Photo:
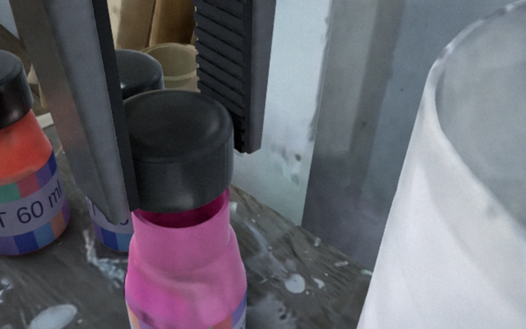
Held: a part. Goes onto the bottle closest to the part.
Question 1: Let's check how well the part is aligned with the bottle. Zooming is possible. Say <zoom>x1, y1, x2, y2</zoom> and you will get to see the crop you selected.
<zoom>60, 80, 290, 310</zoom>
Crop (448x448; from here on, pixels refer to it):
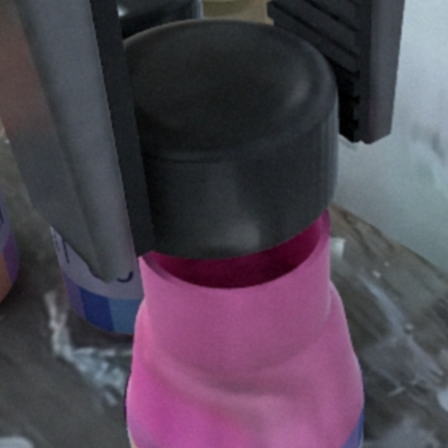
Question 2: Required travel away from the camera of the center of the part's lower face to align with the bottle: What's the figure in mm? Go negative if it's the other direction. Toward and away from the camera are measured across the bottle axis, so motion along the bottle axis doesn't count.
-7
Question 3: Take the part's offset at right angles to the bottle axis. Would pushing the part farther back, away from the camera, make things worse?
Yes
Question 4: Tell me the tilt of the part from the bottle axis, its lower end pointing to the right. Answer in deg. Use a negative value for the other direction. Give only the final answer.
0.6
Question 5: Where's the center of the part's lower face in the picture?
(218, 176)
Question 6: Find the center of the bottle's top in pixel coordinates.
(234, 224)
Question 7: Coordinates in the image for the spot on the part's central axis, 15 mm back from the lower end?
(210, 93)
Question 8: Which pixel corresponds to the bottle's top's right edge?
(330, 216)
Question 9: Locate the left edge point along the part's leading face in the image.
(94, 187)
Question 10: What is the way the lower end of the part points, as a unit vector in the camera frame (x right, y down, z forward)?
[-0.04, 0.78, 0.62]
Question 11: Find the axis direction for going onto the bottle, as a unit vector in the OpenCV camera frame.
[-0.05, 0.77, 0.63]
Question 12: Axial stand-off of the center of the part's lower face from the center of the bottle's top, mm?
4 mm
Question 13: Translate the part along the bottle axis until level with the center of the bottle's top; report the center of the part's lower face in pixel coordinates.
(220, 195)
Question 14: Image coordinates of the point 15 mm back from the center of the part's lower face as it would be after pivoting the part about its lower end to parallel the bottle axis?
(211, 94)
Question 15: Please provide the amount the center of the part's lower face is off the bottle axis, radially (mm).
7 mm
